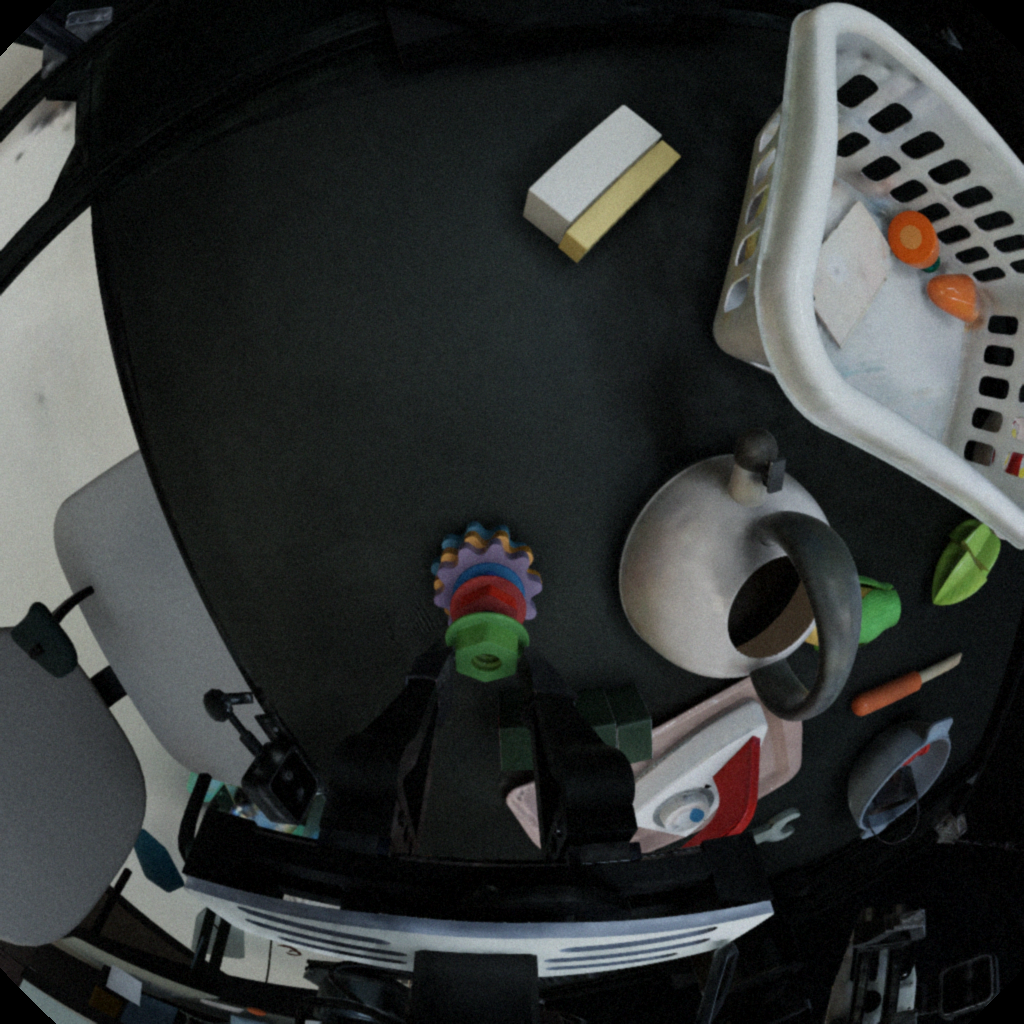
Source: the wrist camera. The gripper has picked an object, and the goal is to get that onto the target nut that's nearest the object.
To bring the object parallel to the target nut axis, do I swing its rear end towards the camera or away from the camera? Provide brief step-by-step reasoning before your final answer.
If it were straight, the object would be seen about 31° from end-on
It's seen about 51° from end-on
Its rear end leans 51 - 31 = 20° away from the camera, so its leading end points towards the camera
Answer: Towards
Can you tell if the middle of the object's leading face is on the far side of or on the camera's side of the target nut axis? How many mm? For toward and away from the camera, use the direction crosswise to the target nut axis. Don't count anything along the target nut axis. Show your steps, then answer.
Leading end at [487, 638], target nut at [488, 623]
Gap along the axis ≈ 9.8 mm
Pushed straight on, it lands at [487, 626]
Its miss has a component of 3.5 px away from the camera
Scale that way ≈ 2.0 px/mm
Offset = 3.5 / 2.0 = 1.8 mm
Answer: 1.8 mm to the far side
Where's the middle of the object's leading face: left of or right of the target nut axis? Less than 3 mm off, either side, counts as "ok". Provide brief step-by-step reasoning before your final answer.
Leading end at [487, 638], target nut at [488, 623]
Gap along the axis ≈ 9.8 mm
Pushed straight on, it lands at [487, 626]
Its miss has a component of 1.0 px left
Scale that way ≈ 2.32 px/mm
Offset = 1.0 / 2.32 = 0.4 mm
Answer: ok
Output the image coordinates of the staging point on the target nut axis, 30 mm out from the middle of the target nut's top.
[488, 661]
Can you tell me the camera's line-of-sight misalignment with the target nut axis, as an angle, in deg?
29
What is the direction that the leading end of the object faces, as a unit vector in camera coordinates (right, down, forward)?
[0.00, -0.58, 0.81]
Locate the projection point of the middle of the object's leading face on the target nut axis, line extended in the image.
[488, 634]
